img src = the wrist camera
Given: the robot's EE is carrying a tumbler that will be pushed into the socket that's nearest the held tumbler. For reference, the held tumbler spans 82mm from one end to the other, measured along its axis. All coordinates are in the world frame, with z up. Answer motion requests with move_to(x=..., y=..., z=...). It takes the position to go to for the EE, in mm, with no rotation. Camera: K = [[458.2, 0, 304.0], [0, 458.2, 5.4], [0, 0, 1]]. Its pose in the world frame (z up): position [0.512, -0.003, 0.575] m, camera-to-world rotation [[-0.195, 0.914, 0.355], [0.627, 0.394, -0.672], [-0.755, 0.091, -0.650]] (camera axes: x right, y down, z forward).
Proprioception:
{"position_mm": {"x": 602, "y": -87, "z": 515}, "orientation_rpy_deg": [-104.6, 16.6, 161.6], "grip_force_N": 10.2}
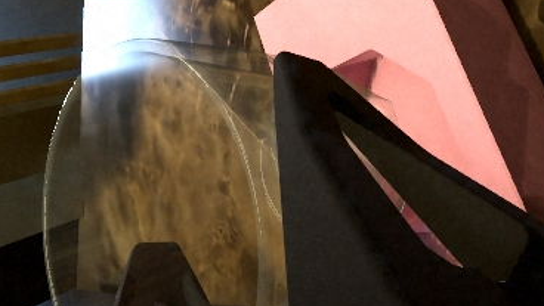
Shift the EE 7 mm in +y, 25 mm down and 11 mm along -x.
move_to(x=591, y=-80, z=490)

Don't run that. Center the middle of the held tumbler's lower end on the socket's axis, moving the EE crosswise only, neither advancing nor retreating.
move_to(x=605, y=-89, z=515)

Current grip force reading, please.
10.2 N
